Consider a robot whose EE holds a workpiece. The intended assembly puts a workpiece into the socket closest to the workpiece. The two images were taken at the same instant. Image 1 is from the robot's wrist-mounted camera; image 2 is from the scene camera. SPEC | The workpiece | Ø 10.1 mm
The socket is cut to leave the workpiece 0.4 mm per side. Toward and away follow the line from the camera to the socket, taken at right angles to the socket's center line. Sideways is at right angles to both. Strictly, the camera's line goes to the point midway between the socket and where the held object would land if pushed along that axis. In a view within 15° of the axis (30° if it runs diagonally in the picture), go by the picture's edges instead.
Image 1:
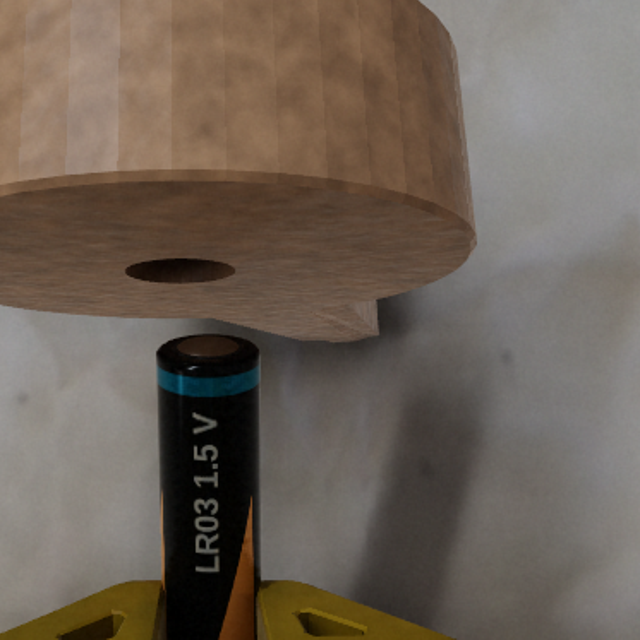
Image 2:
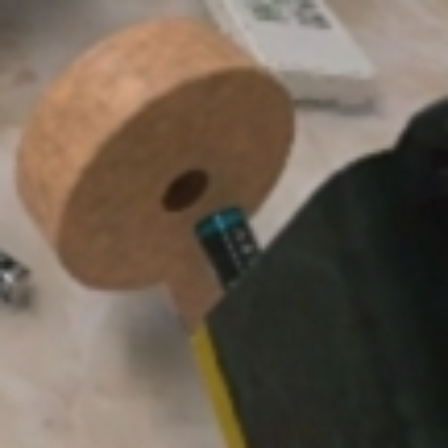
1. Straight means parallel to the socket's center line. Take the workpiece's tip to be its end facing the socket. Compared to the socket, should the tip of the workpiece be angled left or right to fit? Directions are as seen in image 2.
Left.
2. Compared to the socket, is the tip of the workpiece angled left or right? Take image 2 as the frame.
Right.
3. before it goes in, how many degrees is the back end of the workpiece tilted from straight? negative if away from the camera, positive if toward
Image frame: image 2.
-19°
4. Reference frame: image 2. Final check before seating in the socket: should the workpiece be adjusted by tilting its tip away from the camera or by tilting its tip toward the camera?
It should be adjusted by tilting its tip 19° away from the camera.
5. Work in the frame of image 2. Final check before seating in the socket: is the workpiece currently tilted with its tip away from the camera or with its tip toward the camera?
It is tilted with its tip 19° toward the camera.
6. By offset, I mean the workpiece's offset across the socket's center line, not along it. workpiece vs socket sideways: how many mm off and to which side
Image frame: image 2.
1.2 mm, right
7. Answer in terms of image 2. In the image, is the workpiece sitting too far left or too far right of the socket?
Right
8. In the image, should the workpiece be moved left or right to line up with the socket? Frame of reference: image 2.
Left
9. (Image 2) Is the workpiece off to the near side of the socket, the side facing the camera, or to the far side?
far
